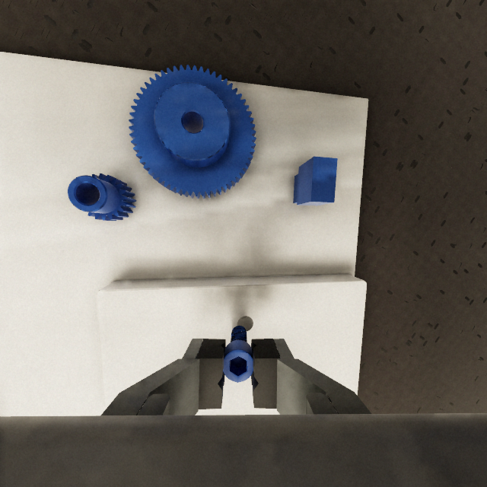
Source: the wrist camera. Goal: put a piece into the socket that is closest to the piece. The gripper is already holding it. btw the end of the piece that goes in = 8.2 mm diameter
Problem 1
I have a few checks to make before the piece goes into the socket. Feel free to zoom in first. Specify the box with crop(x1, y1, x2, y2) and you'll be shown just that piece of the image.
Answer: crop(200, 300, 310, 410)
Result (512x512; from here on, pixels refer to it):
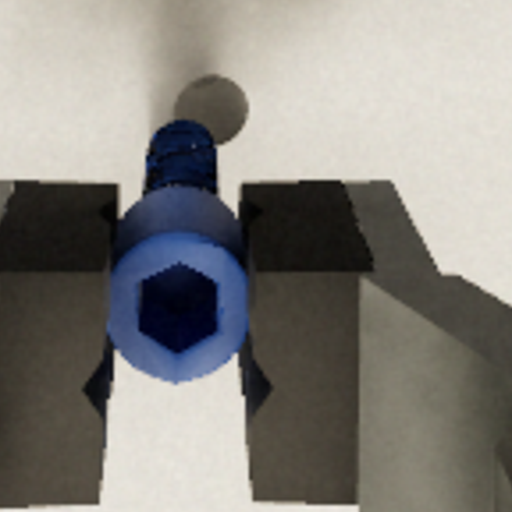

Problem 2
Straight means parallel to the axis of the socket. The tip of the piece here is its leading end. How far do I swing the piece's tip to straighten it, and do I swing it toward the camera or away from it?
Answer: 9°, toward the camera

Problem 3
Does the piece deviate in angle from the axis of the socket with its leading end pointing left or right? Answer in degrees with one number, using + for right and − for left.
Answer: 6

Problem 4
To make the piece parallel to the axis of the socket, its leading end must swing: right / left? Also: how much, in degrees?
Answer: left, 6 degrees

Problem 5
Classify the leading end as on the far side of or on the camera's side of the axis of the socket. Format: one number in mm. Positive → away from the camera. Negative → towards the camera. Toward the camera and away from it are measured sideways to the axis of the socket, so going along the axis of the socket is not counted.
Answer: 2.6

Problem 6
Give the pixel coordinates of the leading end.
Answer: (181, 152)

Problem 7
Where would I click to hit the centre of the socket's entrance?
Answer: (211, 111)

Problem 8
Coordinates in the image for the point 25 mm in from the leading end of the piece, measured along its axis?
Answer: (178, 283)

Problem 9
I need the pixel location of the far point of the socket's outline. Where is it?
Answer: (219, 145)

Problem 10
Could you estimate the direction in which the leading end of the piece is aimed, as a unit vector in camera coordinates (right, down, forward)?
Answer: [-0.01, 0.03, 1.00]

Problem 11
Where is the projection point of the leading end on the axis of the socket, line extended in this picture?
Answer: (214, 121)

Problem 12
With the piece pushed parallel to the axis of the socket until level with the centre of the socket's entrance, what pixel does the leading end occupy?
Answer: (179, 142)
